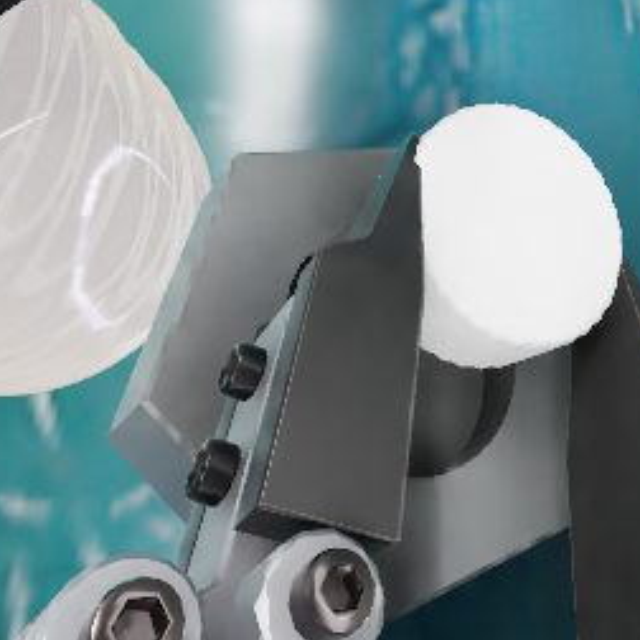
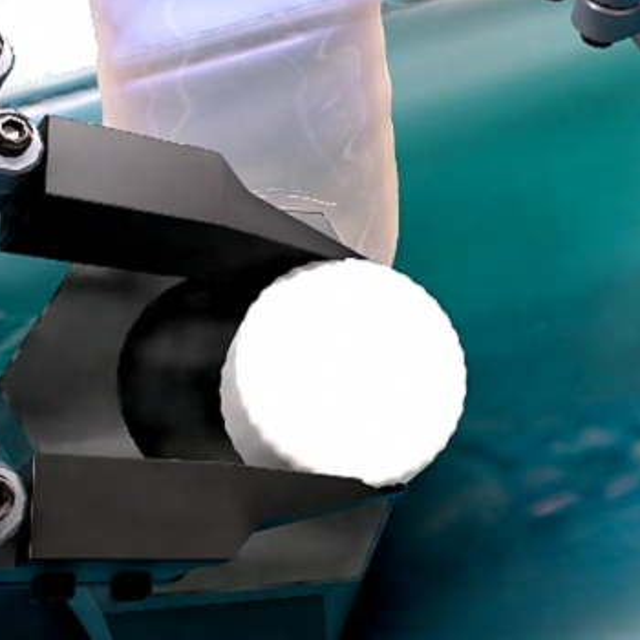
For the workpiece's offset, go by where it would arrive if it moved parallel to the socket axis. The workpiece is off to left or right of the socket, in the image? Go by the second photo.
Right
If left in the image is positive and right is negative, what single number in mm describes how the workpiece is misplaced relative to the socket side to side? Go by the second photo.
-13.9 mm
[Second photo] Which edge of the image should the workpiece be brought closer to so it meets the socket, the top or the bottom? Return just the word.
top
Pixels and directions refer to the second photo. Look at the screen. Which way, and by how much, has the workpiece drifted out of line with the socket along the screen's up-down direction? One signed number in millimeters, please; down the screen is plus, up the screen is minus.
+2.5 mm
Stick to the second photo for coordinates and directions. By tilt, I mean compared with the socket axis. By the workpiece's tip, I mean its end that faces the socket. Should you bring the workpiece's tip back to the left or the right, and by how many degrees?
The left, 8°
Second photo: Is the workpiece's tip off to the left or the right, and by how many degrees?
The right, 8°
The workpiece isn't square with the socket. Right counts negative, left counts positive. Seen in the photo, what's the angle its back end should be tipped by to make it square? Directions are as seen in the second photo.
-8°
